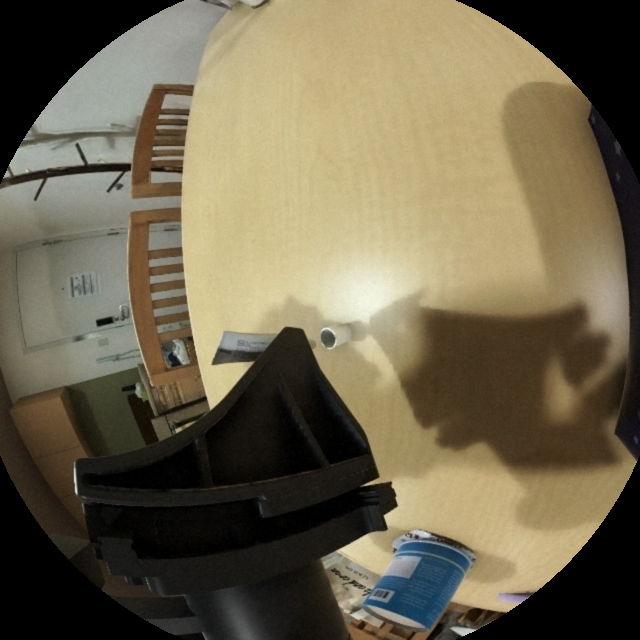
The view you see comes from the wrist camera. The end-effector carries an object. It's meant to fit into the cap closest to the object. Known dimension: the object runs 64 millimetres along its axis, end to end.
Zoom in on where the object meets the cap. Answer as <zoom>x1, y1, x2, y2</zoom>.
<zoom>260, 300, 360, 400</zoom>
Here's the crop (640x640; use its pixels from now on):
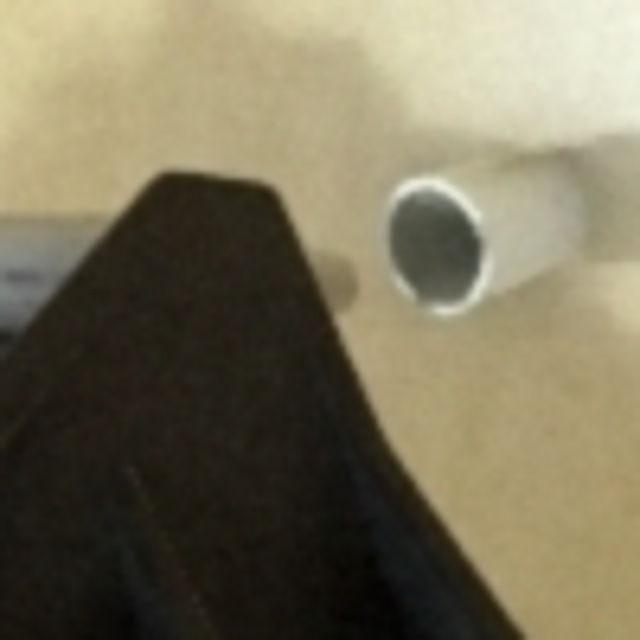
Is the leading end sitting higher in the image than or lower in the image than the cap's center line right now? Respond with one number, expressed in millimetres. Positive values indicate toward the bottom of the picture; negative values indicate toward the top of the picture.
0.1
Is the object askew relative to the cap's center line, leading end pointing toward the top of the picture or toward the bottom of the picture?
down
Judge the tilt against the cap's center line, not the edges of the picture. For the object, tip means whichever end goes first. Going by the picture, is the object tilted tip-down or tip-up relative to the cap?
tip-down
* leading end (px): [337, 283]
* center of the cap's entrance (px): [434, 246]
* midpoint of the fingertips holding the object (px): [155, 247]
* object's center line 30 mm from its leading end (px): [89, 299]
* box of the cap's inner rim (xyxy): [389, 187, 481, 305]
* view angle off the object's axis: 45.9°
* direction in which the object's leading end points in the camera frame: [0.69, 0.02, 0.72]
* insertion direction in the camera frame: [0.67, -0.18, 0.72]
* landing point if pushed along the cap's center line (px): [431, 249]
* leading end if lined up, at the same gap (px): [340, 281]
